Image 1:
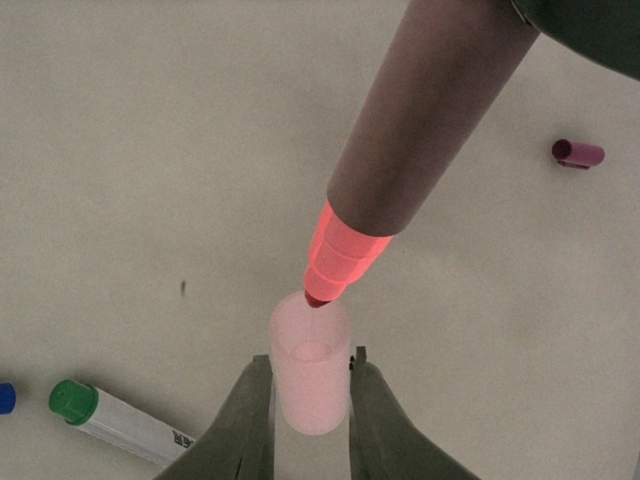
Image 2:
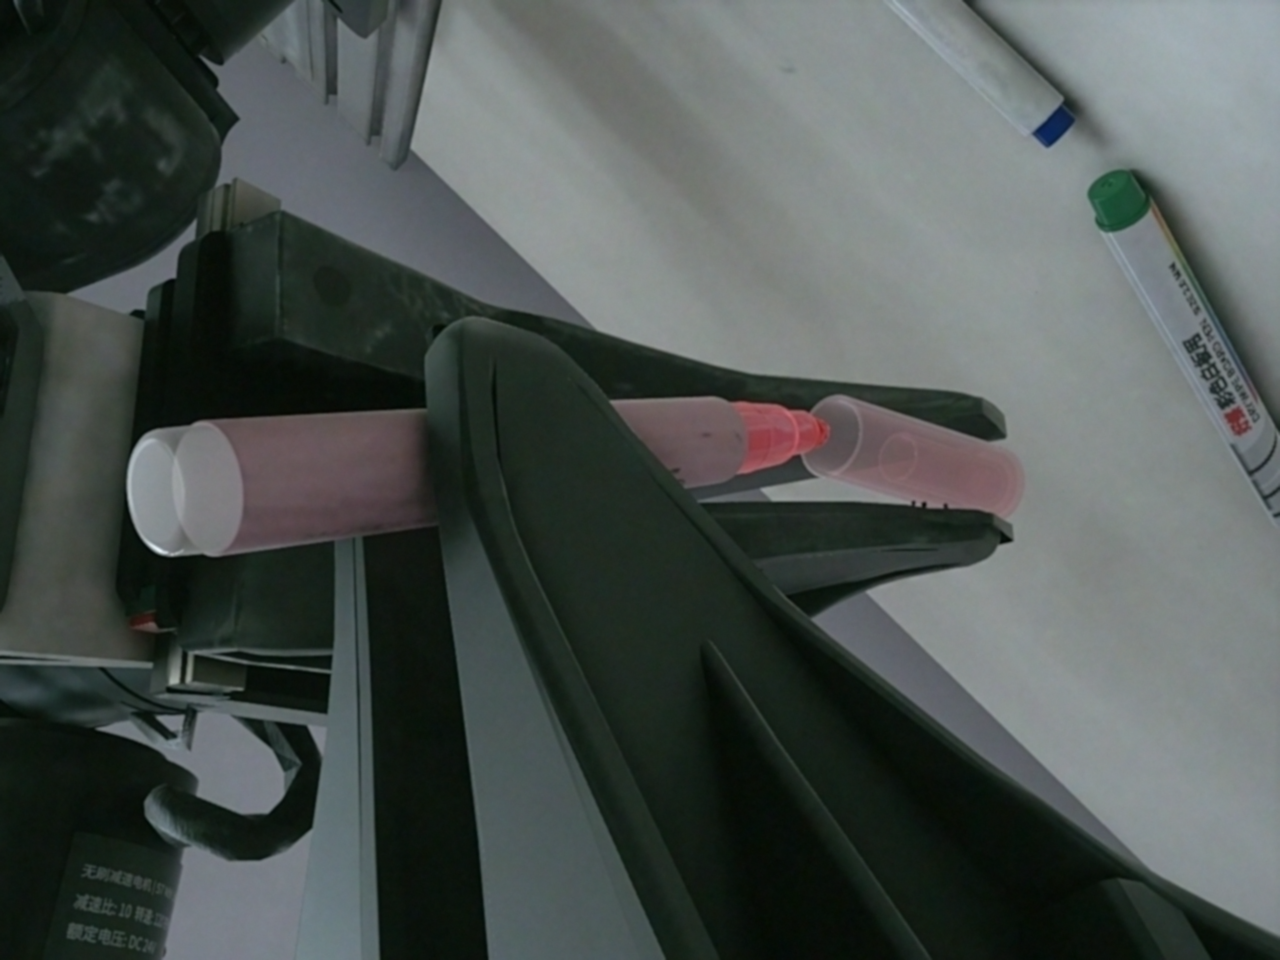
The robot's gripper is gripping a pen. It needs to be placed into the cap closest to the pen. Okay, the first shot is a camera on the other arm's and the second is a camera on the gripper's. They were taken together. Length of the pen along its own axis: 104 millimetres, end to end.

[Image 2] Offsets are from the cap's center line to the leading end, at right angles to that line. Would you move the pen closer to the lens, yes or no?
No
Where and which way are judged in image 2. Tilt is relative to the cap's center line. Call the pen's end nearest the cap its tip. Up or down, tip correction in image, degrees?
Down 12°
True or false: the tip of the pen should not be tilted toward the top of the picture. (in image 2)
True
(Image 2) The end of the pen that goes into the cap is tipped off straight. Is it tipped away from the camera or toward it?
away
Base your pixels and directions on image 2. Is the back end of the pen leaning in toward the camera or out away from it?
toward
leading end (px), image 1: (313, 303)
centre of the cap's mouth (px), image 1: (309, 326)
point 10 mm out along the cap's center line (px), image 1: (307, 299)
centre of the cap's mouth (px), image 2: (831, 436)
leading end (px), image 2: (825, 431)
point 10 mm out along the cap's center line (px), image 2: (784, 421)
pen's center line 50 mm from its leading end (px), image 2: (590, 454)
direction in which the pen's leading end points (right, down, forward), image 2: [0.65, -0.08, 0.75]
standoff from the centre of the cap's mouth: 3.8 mm
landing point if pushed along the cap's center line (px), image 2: (842, 437)
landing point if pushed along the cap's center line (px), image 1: (313, 313)
